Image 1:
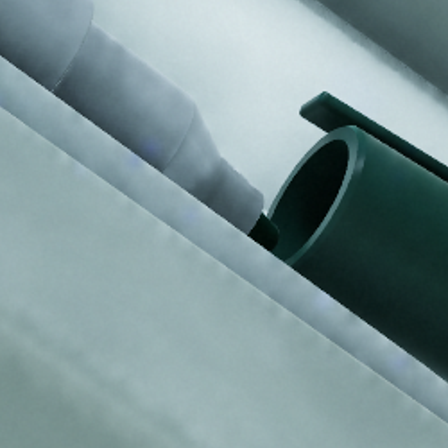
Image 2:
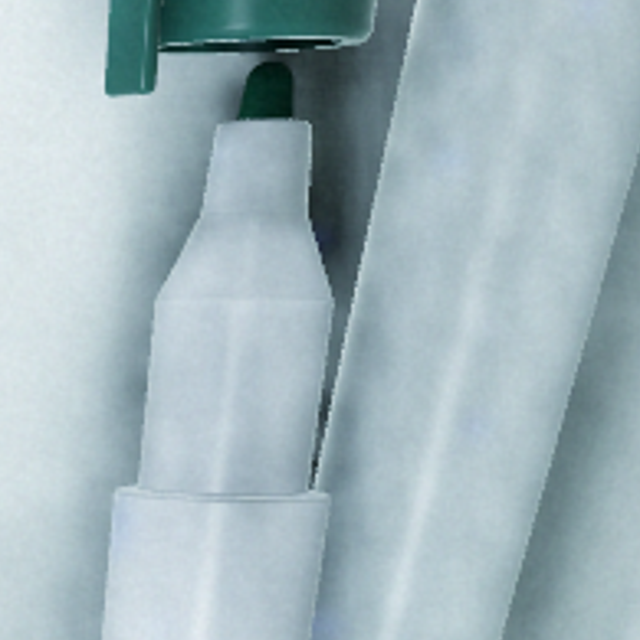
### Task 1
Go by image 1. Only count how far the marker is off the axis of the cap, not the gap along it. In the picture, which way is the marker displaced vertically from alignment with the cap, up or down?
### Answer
Down
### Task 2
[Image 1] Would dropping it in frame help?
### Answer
No
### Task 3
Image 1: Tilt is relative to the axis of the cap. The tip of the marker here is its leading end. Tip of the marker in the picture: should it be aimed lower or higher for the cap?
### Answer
higher
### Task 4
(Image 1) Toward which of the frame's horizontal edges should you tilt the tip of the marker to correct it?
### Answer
Toward the top edge
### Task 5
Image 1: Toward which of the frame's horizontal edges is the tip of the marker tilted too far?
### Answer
Toward the bottom edge
